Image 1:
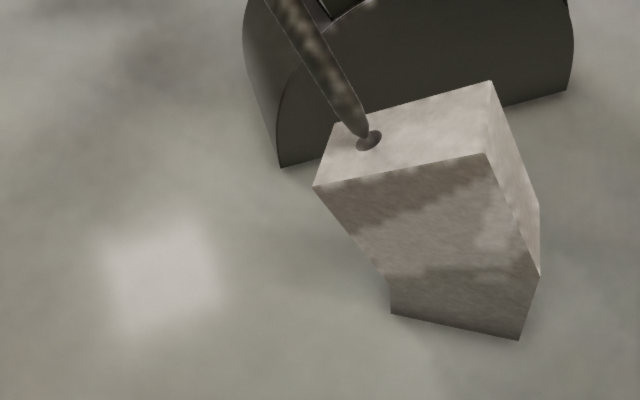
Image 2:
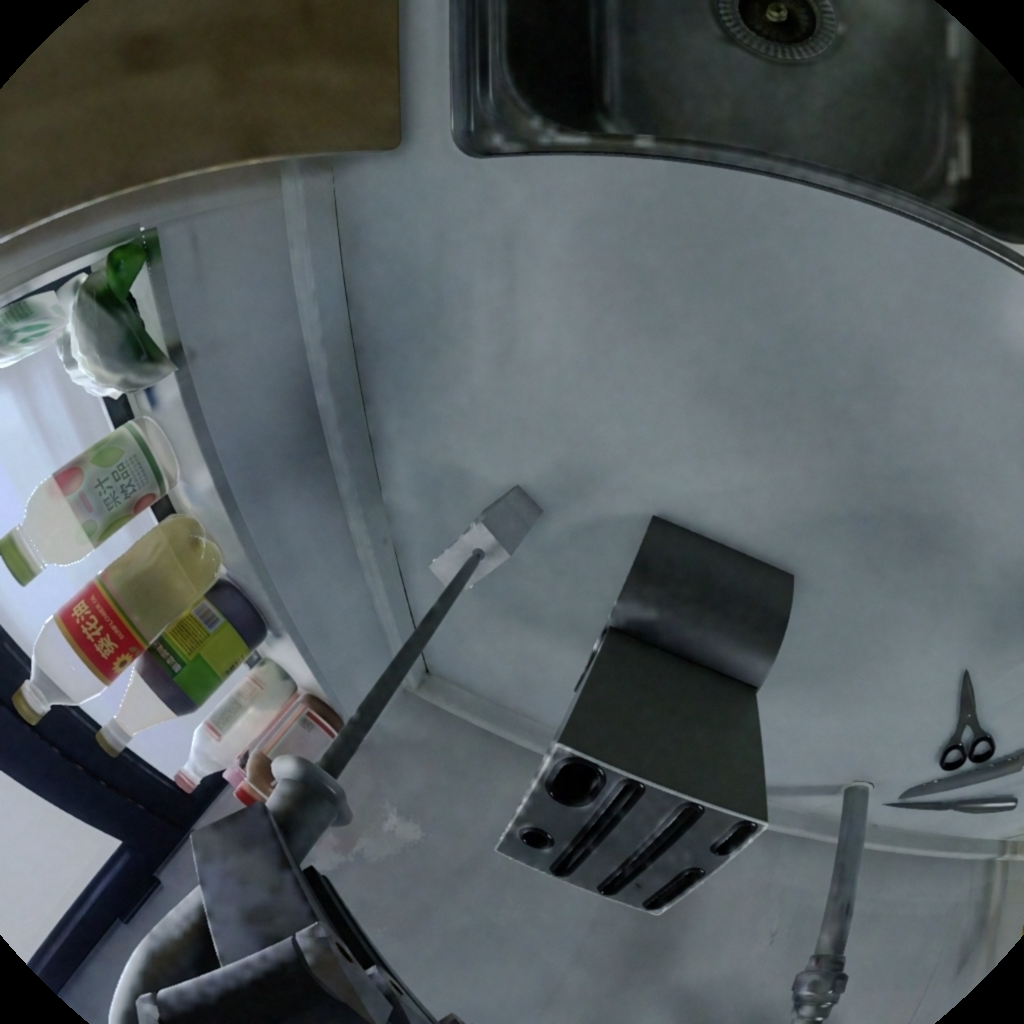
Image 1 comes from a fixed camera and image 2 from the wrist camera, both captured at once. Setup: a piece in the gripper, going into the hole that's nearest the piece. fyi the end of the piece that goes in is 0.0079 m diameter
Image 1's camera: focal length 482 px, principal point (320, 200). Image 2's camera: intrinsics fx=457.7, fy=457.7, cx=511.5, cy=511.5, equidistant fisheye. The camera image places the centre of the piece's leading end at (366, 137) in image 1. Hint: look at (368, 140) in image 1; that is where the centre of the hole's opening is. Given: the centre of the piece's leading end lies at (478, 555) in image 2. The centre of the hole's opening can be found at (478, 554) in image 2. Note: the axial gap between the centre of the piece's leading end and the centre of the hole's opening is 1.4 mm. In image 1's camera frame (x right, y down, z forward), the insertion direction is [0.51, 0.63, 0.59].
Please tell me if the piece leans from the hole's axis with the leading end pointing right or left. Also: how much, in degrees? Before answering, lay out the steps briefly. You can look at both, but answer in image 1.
Leading end at (366, 137)
30 mm back along its center line: (315, 53)
If it were straight, that would be at (314, 57)
The difference has a component of 2.8 px right
At about 3.84 px/mm, that's 2.8 / 3.84 = 0.7 mm
Its tail end leans asin(0.7 / 30) = 1° that way, so its leading end points left
Answer: left, 1 deg
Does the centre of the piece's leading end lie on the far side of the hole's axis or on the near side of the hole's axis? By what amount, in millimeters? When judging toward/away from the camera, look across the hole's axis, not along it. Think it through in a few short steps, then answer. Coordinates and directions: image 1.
Image 1: leading end at (366, 137), hole at (368, 140)
Image 2: leading end at (478, 555), hole at (478, 554)
Let g be the gap along the axis, d the offset away from image 1's camera, and s the offset to the right in image 1
s ≈ -0.1 mm
In image 1 it looks 1.2 mm out along the axis: 0.83 g + 0.56 d = 1.2
In image 2 it looks 0.0 mm across the axis (right is positive): 0.91 d + 0.41 s = 0.0
Solving: g = 1.4 mm, d = 0.0 mm
Answer: 0.0 mm
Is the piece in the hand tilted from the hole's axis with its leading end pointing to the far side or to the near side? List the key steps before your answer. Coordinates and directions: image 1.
If it were straight, the piece would be seen about 56° from end-on
It's seen about 60° from end-on
Its tail end leans 60 - 56 = 4° to the far side, so its leading end points to the near side
Answer: near side
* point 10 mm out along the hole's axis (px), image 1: (353, 116)
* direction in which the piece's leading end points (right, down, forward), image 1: [0.50, 0.67, 0.55]
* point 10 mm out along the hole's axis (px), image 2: (473, 560)
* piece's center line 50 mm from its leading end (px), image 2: (451, 592)
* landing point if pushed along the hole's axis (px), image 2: (478, 554)
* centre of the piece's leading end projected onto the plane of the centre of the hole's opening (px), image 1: (368, 140)
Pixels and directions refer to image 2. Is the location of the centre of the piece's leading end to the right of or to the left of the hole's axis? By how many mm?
right, 0.1 mm
